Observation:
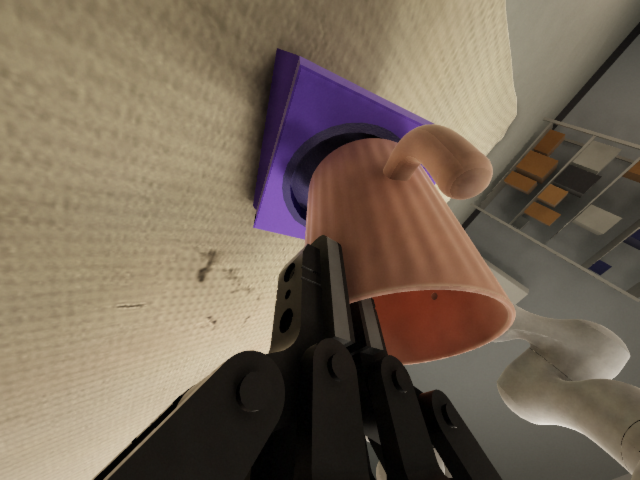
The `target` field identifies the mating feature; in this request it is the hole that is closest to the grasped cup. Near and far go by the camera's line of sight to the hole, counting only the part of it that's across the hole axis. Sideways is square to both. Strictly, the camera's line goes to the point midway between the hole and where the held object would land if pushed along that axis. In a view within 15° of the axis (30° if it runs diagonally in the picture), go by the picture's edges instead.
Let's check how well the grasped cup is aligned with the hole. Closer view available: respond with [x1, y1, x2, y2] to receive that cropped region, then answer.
[150, 40, 510, 400]
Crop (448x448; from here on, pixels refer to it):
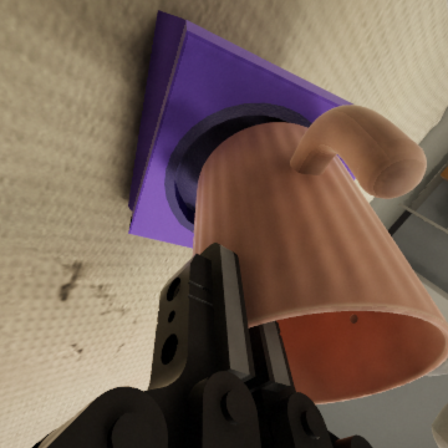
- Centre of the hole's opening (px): (246, 188)
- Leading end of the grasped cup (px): (266, 189)
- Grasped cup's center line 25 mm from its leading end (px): (273, 219)
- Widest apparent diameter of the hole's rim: 147 px
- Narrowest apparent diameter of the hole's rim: 119 px
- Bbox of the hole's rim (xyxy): [175, 115, 318, 238]
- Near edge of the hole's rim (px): (223, 121)
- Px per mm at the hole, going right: 1.8
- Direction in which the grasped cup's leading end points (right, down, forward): [-0.02, -0.74, 0.68]
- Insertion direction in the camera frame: [-0.07, -0.73, 0.68]
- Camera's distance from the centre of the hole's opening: 16.7 cm
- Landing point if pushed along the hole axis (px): (264, 183)
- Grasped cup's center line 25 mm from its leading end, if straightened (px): (276, 219)
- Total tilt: 3.3 deg
